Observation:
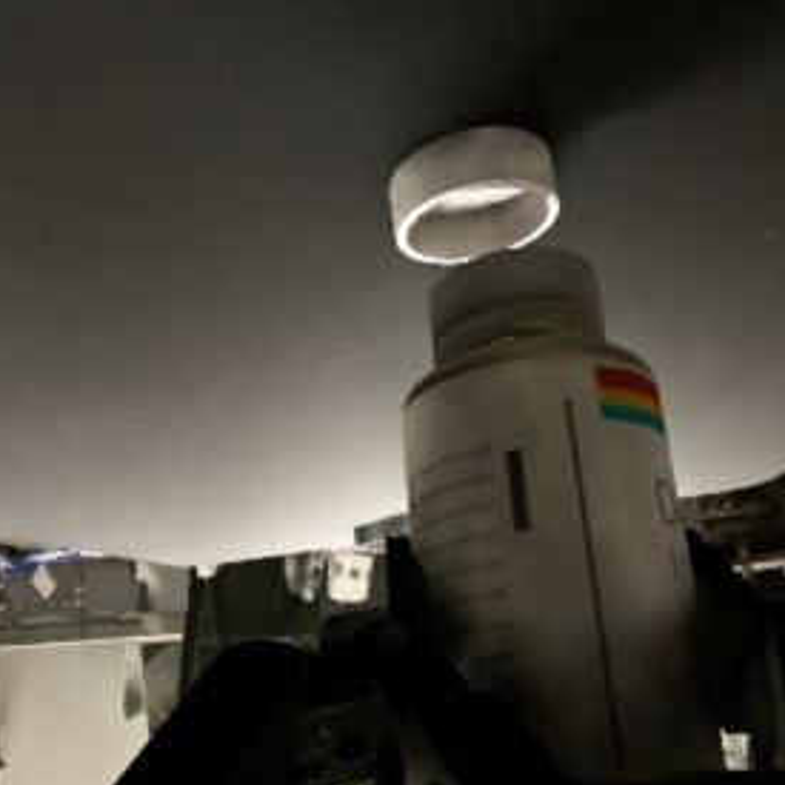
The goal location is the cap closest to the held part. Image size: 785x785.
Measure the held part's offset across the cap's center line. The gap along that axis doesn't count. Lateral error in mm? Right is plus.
5.0 mm

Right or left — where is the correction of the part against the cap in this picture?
Left

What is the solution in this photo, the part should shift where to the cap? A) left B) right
A

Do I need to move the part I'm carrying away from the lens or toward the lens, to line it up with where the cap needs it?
I need to move it away from the lens.

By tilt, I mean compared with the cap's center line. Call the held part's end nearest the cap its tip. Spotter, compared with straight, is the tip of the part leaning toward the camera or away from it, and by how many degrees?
Away from the camera, 7°

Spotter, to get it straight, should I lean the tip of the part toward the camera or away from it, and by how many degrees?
Toward the camera, 7°

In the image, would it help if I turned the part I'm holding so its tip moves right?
No

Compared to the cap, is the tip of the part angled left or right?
Right.
